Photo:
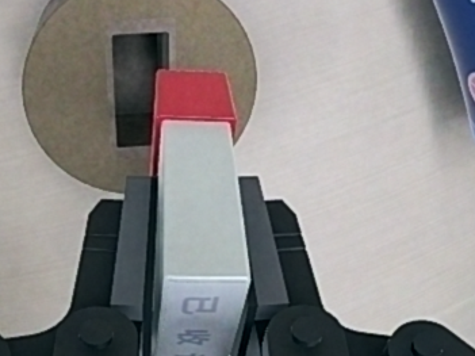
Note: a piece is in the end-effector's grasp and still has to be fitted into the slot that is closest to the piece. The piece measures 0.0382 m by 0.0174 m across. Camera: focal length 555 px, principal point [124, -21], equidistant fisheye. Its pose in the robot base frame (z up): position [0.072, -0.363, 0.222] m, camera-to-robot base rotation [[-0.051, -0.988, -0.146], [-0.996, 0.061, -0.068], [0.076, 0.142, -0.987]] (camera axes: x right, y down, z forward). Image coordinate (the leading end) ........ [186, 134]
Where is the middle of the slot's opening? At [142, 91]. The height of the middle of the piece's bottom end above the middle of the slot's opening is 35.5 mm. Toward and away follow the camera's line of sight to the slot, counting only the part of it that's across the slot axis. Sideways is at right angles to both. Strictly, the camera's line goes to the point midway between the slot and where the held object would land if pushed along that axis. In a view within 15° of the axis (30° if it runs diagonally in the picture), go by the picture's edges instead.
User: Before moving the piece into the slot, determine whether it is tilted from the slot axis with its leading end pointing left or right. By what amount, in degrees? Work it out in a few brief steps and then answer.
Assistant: Leading end at [186, 134]
50 mm back along its center line: [193, 277]
If it were straight, that would be at [234, 243]
The difference has a component of 50.4 px left
At about 5.44 px/mm, that's 50.4 / 5.44 = 9.3 mm
Its back end leans asin(9.3 / 50) = 11° that way, so its leading end points right
Final answer: Right, 11°

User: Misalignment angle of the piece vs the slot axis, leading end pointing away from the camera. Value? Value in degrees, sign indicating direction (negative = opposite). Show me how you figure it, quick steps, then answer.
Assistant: Leading end at [186, 134]
50 mm back along its center line: [193, 277]
If it were straight, that would be at [234, 243]
The difference has a component of 20.9 px away from the camera
At about 4.0 px/mm, that's 20.9 / 4.0 = 5.2 mm
Its back end leans asin(5.2 / 50) = 6° that way, so its leading end points toward the camera
Final answer: -6

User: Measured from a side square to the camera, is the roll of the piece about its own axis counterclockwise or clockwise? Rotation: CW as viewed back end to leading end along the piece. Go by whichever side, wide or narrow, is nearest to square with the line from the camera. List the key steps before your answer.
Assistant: Across its leading end, its midline runs from [152, 133] to [219, 136]
Square to the camera, that would run from [152, 137] to [219, 132]
So it's rolled about 8° clockwise
Final answer: Clockwise

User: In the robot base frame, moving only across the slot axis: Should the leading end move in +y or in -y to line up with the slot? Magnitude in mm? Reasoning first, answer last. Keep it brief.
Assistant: Move right ≈ -7.4 mm, along [0.30, -0.95, 0.00]
Move away from the camera ≈ -2.5 mm, along [-0.95, -0.30, 0.00]
y: -7.4 × -0.95 + -2.5 × -0.3 = 7.8 mm
Final answer: +y, 7.8 mm

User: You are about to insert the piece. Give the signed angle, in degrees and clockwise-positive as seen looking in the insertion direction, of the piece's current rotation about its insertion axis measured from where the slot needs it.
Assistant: +4°

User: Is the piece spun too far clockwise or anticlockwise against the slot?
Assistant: clockwise

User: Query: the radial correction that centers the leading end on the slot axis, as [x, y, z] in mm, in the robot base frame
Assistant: [0.1, 7.8, 0.0]

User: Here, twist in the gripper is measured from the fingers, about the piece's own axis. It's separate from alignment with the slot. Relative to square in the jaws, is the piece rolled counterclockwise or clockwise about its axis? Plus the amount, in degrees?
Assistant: Clockwise, 2°

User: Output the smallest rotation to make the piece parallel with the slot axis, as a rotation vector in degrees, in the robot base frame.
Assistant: [8, 9, 0]
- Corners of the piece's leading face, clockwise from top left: [157, 68], [227, 71], [211, 191], [149, 189]
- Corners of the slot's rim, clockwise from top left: [111, 34], [168, 31], [170, 144], [116, 147]
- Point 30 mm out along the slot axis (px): [153, 128]
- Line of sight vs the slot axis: 21°
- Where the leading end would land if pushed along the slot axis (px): [166, 90]
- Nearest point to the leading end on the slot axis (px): [156, 137]
